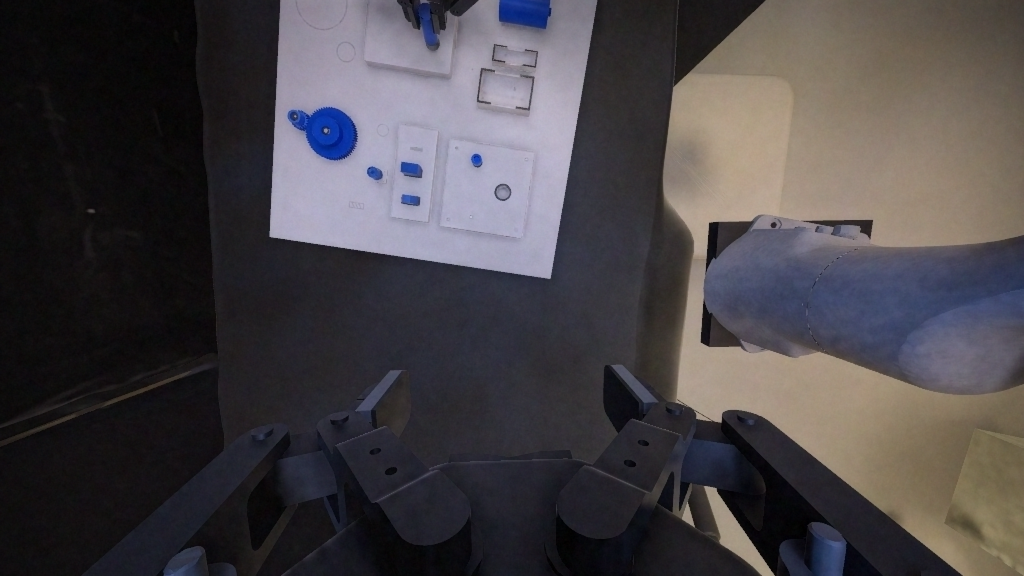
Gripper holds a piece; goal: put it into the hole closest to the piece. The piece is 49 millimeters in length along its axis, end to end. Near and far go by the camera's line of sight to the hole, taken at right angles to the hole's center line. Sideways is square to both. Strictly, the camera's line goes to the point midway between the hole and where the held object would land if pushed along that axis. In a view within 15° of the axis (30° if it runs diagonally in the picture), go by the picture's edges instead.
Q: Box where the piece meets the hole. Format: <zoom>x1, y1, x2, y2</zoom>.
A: <zoom>380, 0, 480, 100</zoom>
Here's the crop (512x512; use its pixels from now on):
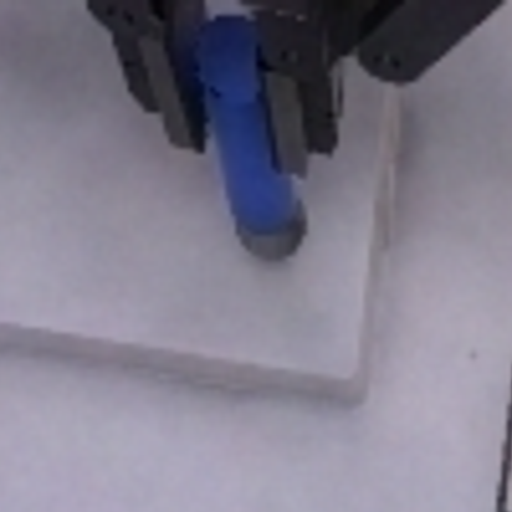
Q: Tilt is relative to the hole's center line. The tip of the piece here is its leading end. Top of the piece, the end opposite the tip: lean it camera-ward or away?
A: Away
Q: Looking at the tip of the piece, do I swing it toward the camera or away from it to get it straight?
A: Toward
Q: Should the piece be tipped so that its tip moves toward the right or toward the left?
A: Its tip should move toward the right.
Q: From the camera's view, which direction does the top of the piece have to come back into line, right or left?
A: Left
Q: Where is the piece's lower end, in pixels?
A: [261, 196]
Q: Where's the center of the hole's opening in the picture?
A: [270, 221]
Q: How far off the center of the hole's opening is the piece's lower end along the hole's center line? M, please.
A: 0.0093 m
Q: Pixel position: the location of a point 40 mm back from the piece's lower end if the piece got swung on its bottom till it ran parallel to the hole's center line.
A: [215, 78]
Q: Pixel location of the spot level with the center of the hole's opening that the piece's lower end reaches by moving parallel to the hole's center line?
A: [271, 221]
